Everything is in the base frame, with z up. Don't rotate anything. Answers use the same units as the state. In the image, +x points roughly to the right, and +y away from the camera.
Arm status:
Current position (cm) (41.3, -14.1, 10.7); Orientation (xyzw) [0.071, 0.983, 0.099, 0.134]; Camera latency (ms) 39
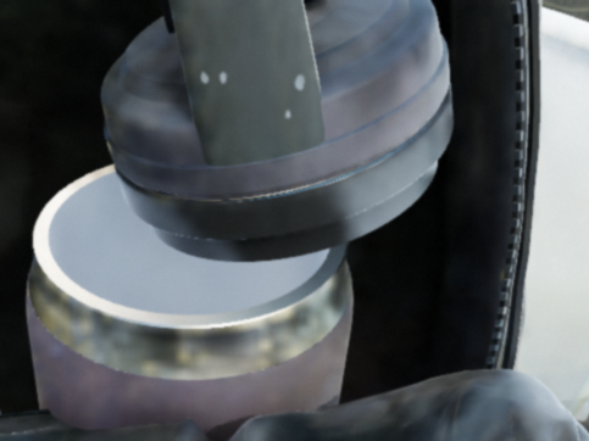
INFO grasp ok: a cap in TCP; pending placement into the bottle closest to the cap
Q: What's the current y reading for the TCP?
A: -14.1 cm

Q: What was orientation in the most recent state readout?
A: [0.071, 0.983, 0.099, 0.134]

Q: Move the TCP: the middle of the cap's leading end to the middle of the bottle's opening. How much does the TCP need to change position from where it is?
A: (-2.3, -0.1, -1.2)
